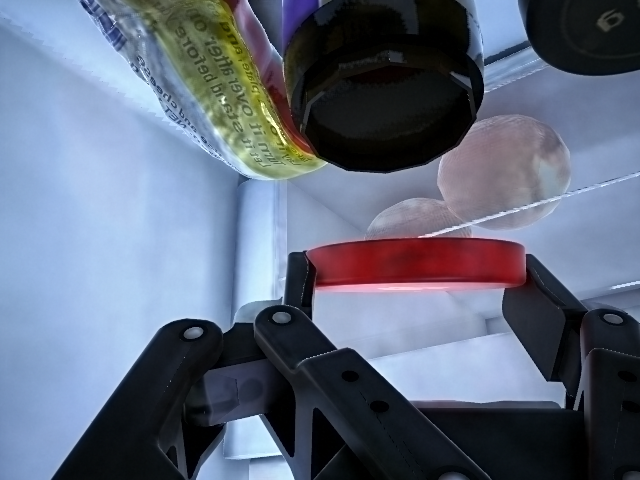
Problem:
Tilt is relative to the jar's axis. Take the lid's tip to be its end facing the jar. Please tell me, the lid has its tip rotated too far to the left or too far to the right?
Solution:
Too far to the right.
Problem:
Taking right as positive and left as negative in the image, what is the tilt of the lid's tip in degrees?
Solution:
4°
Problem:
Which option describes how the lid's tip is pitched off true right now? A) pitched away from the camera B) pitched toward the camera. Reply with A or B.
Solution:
B
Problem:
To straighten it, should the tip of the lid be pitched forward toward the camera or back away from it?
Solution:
The tip should be pitched back away from the camera.
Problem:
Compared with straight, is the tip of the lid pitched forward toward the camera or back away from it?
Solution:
The tip is pitched forward toward the camera.
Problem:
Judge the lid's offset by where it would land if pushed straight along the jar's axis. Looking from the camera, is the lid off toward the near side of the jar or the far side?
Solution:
Far side
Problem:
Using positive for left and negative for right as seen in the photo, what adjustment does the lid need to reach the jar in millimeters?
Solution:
+3 mm
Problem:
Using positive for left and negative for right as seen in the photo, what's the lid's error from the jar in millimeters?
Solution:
-3 mm
